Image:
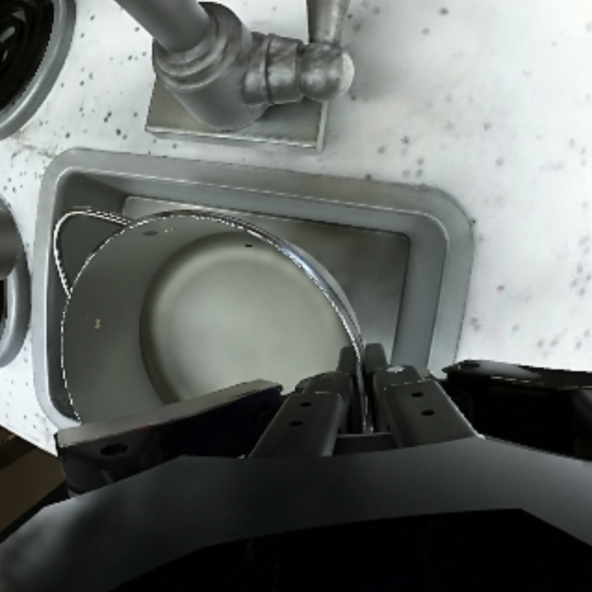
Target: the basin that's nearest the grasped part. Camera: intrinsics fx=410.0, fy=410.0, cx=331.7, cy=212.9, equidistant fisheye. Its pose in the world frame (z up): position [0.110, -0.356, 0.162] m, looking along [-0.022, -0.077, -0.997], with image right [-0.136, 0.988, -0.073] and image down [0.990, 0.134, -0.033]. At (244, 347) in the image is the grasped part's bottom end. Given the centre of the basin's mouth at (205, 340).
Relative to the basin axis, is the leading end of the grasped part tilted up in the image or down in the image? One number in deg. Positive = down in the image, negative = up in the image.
+1
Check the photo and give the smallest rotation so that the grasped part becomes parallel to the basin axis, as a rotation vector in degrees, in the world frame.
[-3, 0, 0]
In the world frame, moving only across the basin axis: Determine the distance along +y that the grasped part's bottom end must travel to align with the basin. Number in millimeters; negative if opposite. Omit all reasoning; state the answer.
-22.6
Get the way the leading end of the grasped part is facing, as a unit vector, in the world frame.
[0.00, 0.06, -1.00]
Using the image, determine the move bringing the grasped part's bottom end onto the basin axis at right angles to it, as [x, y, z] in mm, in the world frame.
[2.3, -22.6, 0.0]
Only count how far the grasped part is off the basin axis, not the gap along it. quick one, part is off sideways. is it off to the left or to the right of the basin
to the right
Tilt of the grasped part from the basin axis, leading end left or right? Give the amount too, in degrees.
3° right
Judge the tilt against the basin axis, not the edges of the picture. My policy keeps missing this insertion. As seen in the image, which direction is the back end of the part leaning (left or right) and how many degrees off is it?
Left, 3 degrees
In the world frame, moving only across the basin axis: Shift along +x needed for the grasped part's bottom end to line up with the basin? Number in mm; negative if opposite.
+2.3
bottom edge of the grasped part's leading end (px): (249, 438)
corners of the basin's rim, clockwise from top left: (58, 167), (449, 217), (395, 499), (49, 408)
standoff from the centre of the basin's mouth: 4.9 mm
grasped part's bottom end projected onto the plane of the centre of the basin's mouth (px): (247, 344)
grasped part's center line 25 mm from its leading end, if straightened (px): (229, 363)
